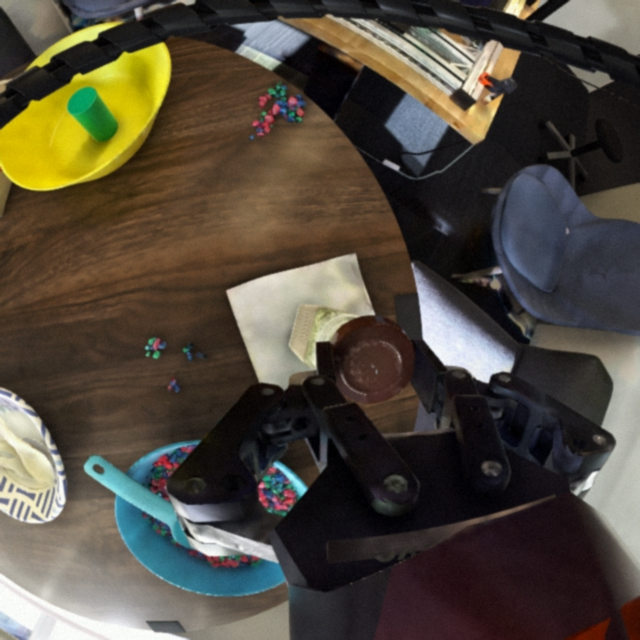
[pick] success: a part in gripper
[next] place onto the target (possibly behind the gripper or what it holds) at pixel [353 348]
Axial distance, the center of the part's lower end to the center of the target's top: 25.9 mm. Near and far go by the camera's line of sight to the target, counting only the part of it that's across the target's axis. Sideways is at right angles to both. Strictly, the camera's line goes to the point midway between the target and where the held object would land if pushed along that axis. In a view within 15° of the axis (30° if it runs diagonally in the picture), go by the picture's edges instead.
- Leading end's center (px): [369, 355]
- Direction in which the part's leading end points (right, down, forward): [-0.02, -0.33, 0.94]
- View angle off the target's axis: 20°
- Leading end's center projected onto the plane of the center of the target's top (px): [353, 348]
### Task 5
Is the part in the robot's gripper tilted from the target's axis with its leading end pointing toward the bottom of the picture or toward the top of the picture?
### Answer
Up
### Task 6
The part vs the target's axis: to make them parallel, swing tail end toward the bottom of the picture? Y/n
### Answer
No
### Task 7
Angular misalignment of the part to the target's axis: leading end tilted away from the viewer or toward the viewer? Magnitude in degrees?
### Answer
4° away
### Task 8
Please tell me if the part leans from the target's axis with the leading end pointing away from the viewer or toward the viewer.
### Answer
Away
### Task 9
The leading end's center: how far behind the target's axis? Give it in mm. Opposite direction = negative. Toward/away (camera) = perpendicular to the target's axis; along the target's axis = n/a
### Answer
0.2
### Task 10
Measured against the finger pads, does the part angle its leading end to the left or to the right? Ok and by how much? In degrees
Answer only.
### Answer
2° right
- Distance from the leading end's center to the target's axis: 0.2 mm
